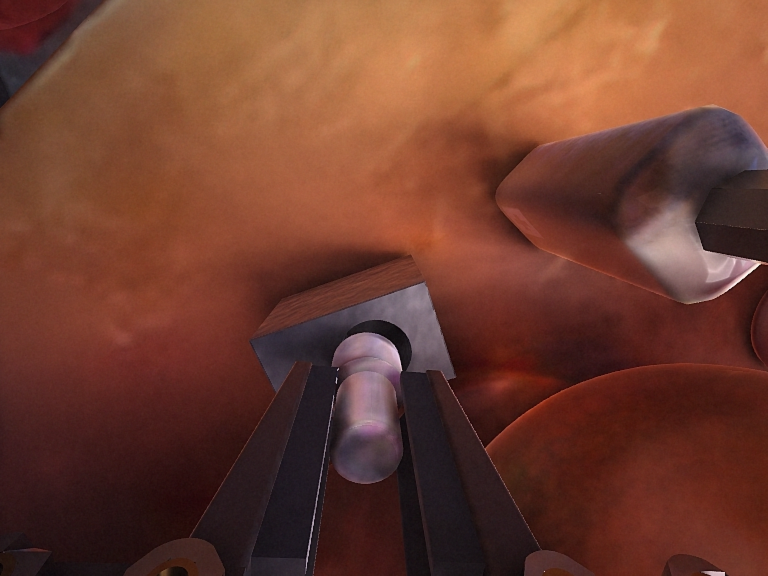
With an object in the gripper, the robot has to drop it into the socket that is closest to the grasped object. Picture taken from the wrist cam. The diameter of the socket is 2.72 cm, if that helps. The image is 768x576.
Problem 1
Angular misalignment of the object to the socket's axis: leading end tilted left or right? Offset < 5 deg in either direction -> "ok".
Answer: ok
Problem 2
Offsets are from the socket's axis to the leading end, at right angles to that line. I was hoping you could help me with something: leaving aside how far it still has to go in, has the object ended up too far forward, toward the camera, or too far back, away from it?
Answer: back
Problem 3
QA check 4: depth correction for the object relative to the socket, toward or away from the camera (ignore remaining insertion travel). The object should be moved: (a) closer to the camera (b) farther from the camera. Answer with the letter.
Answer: a
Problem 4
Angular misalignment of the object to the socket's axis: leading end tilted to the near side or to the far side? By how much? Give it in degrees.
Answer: 1 deg to the far side
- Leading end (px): [366, 362]
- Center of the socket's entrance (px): [375, 353]
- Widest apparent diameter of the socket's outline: 72 px
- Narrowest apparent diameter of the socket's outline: 65 px
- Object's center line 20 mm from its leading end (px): [366, 393]
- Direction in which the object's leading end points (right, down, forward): [-0.05, -0.27, 0.96]
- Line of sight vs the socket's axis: 27 deg
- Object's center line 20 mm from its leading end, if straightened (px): [365, 394]
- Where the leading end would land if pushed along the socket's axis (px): [366, 355]
